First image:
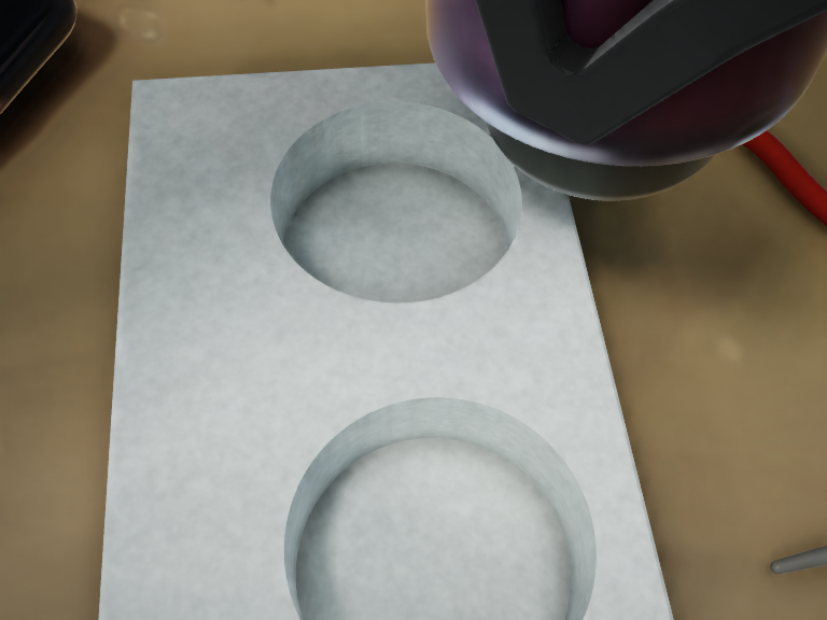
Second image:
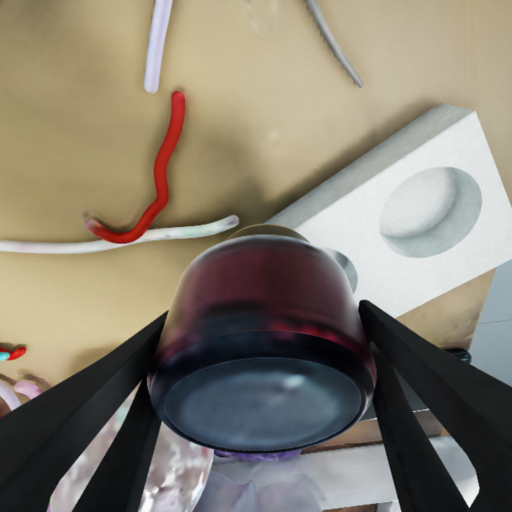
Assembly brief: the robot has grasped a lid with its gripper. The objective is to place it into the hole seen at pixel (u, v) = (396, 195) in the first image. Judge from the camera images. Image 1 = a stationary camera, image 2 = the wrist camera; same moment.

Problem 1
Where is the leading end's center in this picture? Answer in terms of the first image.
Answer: (600, 117)
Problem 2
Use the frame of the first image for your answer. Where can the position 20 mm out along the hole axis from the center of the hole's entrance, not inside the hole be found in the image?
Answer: (398, 135)
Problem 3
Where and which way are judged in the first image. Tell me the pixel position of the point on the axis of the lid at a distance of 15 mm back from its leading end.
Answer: (613, 60)
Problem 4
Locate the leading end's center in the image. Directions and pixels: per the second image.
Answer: (267, 262)
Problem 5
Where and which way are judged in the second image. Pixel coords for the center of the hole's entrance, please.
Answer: (312, 284)
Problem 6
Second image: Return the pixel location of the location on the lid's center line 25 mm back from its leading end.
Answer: (267, 303)
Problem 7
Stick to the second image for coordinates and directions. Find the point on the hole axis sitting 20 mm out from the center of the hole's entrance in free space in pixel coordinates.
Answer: (317, 310)
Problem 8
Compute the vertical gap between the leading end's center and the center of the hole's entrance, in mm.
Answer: 19.5
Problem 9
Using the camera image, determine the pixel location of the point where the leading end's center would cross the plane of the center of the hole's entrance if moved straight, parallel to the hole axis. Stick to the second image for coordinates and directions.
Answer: (267, 240)
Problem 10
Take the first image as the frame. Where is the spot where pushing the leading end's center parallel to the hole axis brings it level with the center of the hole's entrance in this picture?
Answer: (580, 176)
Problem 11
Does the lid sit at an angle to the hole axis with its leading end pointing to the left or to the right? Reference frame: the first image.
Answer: right
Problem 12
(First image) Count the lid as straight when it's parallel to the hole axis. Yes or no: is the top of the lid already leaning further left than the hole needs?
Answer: yes
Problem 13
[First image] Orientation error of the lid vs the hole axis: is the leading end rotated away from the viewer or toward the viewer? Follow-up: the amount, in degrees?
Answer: 2° toward
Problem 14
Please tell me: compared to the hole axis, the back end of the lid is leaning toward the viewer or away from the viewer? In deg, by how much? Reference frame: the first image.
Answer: 2° away
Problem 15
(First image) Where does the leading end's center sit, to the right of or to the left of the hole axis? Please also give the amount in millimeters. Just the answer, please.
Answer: 39.3 mm right
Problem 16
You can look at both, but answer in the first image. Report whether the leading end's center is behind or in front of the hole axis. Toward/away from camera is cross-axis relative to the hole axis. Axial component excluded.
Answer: behind
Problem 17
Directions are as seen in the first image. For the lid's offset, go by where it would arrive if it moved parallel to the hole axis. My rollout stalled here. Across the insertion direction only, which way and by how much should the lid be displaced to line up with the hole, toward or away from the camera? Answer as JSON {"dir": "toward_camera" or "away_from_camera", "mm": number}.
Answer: {"dir": "toward_camera", "mm": 14.2}
